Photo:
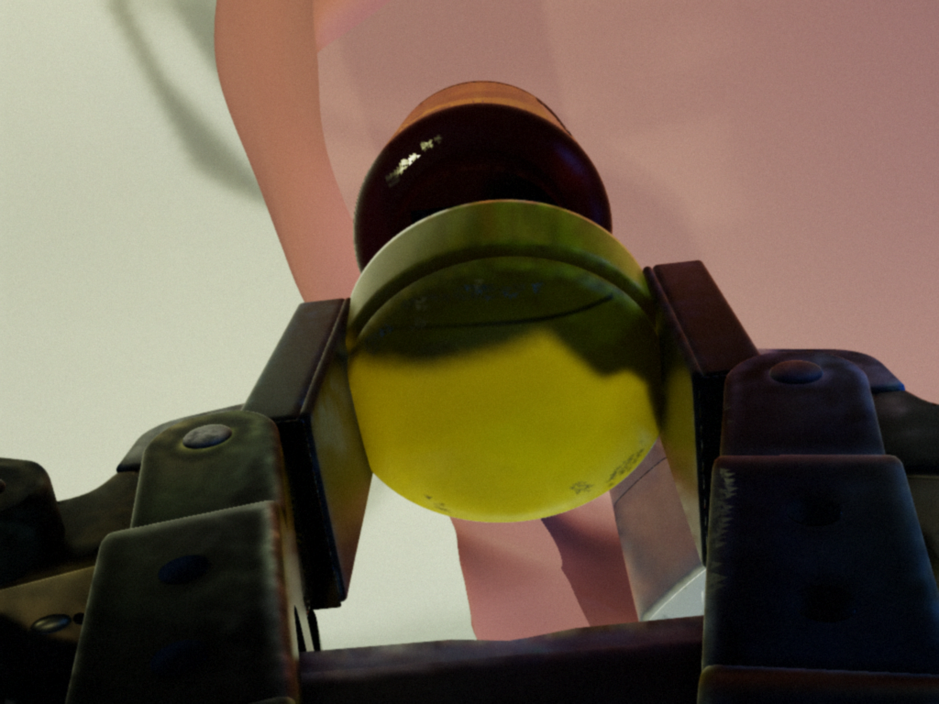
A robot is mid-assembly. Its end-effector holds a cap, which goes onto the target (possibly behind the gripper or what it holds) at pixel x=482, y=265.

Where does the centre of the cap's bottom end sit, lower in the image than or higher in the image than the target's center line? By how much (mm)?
Lower, 0.3 mm
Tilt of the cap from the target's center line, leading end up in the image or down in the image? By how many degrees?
Up, 19 deg
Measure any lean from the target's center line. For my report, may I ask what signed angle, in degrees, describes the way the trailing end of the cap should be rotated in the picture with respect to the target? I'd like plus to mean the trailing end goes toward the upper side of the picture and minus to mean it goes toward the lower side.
+19°
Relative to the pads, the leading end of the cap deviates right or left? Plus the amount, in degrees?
Left, 1 deg
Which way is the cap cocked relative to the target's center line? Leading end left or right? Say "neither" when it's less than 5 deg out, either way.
neither
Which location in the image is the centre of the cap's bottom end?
(500, 337)
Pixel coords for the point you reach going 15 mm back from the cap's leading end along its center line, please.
(507, 411)
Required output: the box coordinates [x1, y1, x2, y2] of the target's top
[387, 169, 578, 356]
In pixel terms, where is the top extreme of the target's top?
(483, 168)
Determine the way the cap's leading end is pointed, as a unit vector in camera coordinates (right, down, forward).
[-0.04, -0.59, 0.80]
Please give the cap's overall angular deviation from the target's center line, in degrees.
19 deg
